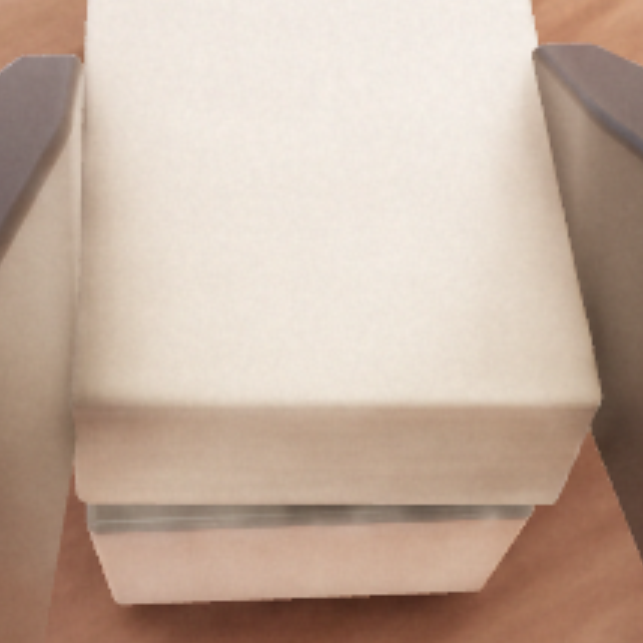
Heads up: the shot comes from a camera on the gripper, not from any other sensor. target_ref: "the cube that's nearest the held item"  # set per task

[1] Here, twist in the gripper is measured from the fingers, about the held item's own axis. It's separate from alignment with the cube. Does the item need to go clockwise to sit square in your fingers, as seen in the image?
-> No
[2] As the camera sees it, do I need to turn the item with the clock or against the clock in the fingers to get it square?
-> against
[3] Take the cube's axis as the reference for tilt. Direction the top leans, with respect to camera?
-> Away from the camera.
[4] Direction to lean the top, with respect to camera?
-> Toward the camera.
